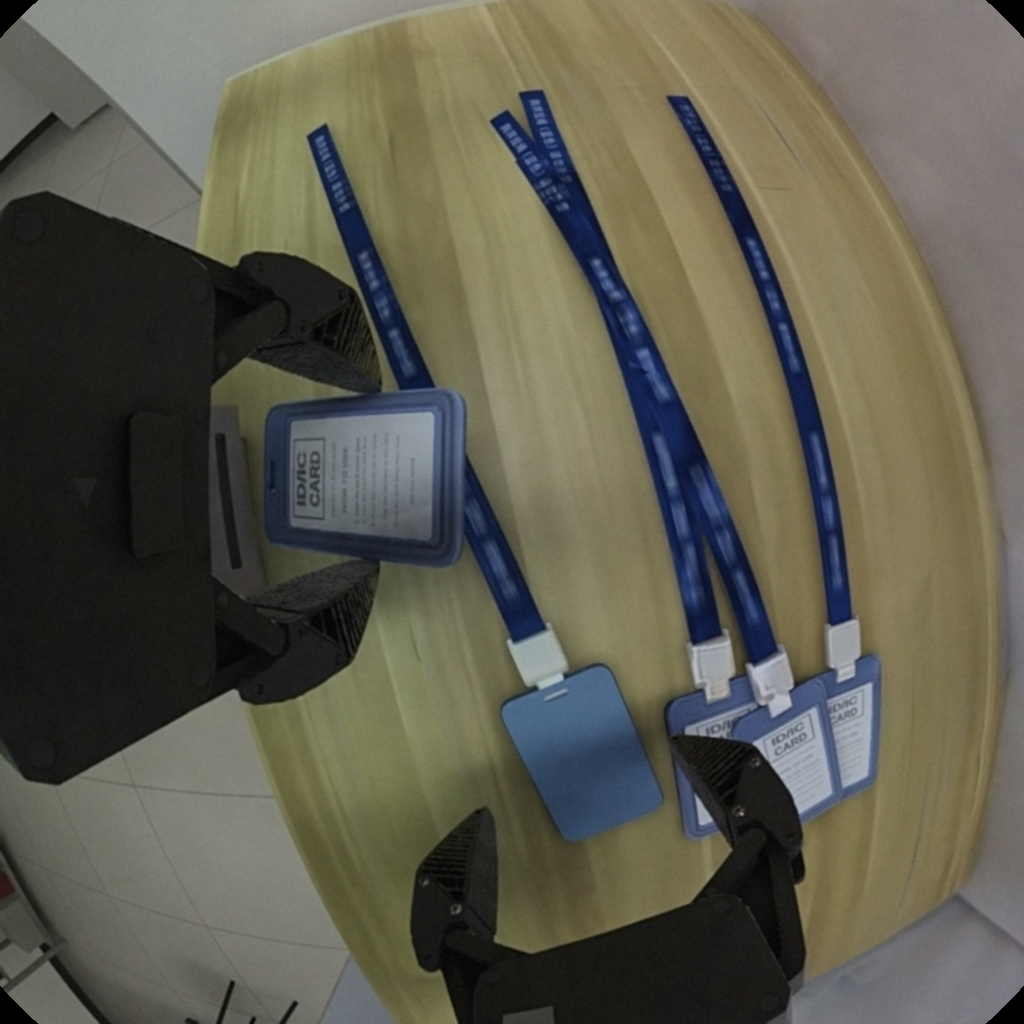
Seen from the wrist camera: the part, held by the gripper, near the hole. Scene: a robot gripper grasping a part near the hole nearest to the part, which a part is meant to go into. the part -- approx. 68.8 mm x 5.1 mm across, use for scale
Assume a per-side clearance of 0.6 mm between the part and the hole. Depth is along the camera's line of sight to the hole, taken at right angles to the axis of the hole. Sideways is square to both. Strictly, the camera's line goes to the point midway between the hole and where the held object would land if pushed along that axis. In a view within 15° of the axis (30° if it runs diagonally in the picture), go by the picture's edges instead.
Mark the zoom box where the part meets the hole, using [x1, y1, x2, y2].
[100, 220, 570, 690]
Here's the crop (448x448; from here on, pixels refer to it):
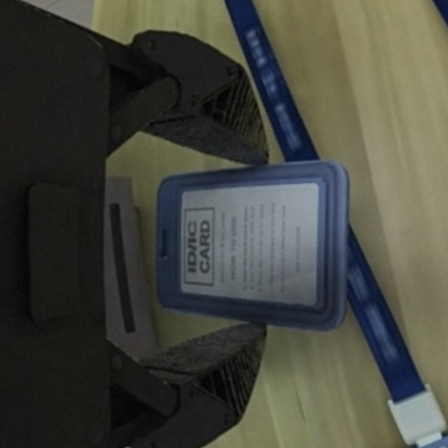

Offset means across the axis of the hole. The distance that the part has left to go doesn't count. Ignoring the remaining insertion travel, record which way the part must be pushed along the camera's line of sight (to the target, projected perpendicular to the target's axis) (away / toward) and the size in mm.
Toward, 19 mm

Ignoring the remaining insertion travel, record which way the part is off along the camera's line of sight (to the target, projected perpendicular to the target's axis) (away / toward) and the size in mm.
Away, 19 mm

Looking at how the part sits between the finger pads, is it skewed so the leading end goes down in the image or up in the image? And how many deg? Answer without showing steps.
0 deg

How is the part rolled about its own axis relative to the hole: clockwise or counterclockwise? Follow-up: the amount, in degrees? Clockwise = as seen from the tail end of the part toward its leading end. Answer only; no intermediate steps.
Counterclockwise, 1 deg

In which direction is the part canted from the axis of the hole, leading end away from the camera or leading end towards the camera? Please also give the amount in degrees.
Towards, 5 deg

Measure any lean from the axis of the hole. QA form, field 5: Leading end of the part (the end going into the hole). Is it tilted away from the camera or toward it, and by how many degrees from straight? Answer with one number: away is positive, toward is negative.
-5°
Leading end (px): (158, 242)
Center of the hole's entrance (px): (120, 266)
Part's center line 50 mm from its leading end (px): (228, 243)
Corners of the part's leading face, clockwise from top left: (156, 184), (163, 185), (162, 299), (155, 300)
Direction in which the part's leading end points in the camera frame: [-0.94, -0.06, 0.35]
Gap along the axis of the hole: 15 mm
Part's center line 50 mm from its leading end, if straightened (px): (207, 213)
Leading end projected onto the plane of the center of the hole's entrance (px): (146, 250)
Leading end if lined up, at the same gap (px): (131, 259)
